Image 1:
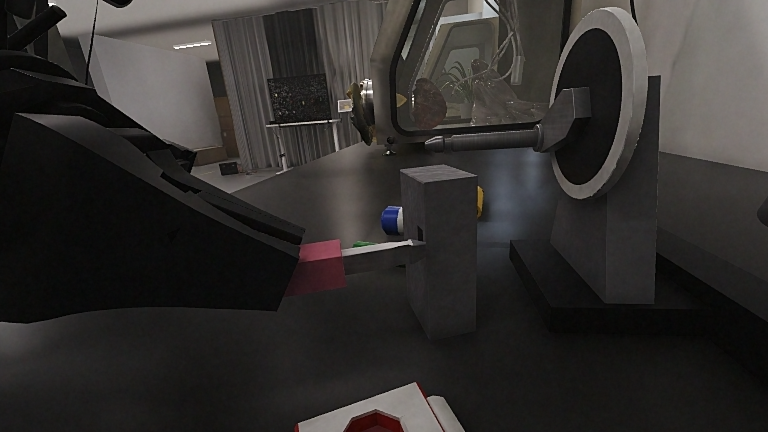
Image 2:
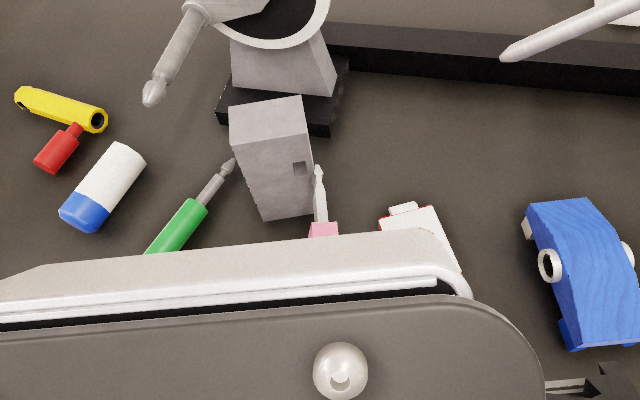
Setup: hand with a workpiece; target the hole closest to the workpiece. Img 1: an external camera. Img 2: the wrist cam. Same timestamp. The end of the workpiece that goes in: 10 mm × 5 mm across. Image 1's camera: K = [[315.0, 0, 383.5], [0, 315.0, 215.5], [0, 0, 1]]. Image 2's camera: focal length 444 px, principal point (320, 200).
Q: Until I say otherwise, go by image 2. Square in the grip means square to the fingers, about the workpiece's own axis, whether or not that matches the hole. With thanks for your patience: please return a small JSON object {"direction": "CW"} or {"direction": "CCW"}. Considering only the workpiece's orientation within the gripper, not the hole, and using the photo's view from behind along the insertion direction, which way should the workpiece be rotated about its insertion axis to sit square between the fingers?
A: {"direction": "CCW"}

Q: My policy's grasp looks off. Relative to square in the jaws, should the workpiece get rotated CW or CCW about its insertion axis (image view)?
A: CCW

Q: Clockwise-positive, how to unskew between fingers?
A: -14.5°

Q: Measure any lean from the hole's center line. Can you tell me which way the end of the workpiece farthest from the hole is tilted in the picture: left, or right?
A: Left

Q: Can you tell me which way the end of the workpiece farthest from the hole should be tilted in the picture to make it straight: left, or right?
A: Right

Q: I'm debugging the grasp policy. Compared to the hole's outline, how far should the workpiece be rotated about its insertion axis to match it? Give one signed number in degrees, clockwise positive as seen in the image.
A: -12.6°

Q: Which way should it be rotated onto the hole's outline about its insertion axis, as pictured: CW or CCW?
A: CCW

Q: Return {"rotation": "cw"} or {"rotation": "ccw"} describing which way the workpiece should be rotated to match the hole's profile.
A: {"rotation": "ccw"}

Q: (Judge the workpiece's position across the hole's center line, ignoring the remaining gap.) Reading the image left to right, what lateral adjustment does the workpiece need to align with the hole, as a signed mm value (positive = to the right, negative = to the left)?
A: -8.5 mm

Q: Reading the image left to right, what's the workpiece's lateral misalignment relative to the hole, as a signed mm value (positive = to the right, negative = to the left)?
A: +8.5 mm

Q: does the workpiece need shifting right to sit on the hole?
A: no
